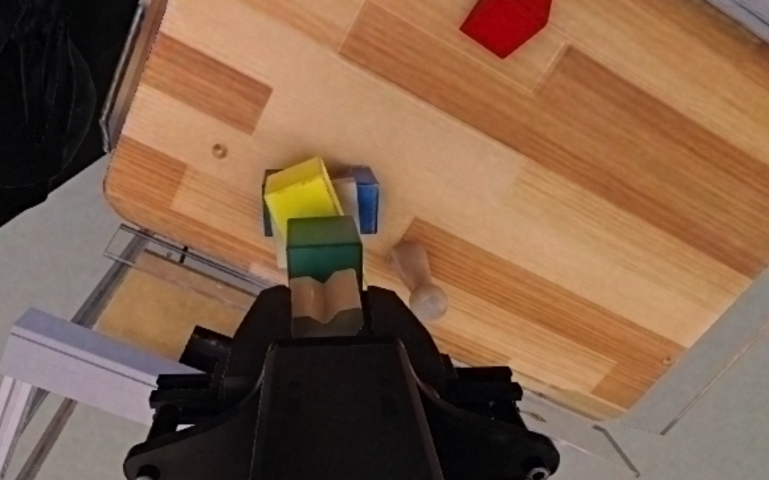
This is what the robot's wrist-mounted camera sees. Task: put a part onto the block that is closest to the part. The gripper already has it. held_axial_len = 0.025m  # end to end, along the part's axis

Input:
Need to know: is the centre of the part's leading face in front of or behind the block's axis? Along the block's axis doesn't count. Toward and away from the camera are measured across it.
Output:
Behind

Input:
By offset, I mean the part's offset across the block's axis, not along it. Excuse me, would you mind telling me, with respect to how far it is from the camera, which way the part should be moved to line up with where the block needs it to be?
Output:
Nearer the camera

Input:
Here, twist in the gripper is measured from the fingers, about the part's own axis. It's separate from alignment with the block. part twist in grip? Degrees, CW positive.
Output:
-9°

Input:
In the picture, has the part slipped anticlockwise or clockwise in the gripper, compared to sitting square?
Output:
anticlockwise

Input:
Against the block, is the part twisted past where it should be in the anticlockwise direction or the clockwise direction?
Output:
anticlockwise

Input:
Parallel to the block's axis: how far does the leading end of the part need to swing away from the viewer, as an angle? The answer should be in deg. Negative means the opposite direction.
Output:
1

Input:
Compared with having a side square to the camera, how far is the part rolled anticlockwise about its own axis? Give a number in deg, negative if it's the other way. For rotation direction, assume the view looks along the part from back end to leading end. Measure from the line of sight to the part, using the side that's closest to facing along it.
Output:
7
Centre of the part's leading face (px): (327, 300)
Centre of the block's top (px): (325, 278)
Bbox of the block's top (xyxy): [285, 243, 363, 311]
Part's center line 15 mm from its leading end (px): (328, 324)
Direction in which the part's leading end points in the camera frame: [0.01, -0.40, 0.92]
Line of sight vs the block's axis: 30°
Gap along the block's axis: 0.0081 m
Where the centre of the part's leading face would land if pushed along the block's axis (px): (325, 289)
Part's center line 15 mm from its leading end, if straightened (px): (330, 324)
